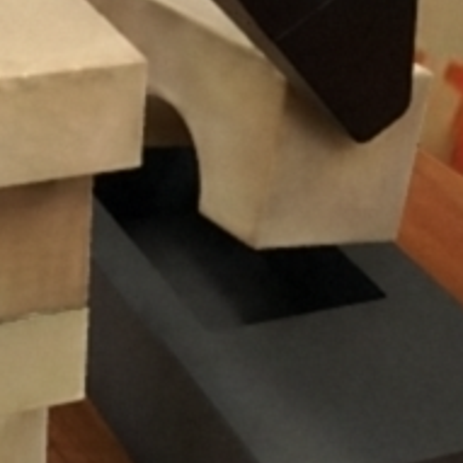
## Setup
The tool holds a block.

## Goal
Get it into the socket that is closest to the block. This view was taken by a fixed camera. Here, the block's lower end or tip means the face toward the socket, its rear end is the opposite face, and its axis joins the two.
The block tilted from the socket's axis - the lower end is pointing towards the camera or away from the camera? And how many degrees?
towards, 9 degrees

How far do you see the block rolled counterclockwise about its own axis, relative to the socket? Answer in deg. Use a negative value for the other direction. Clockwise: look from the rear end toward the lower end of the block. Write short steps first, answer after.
Across its lower end, its midline runs from x=146, y=179 to x=286, y=175
Matched to the socket, that would run from x=140, y=174 to x=292, y=179
So it's rolled about 8° counterclockwise
So: +8
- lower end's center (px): x=218, y=177
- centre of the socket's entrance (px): x=214, y=221
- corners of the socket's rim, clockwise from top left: x=60, y=155, x=218, y=133, x=389, y=297, x=208, y=332
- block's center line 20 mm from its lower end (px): x=241, y=65
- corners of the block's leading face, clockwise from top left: x=56, y=118, x=191, y=118, x=398, y=242, x=252, y=250
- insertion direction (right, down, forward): [-0.07, 0.93, 0.35]
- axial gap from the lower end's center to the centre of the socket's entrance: 8.4 mm
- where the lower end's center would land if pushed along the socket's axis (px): x=215, y=221
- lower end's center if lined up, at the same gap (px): x=217, y=177
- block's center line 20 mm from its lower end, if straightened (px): x=226, y=69
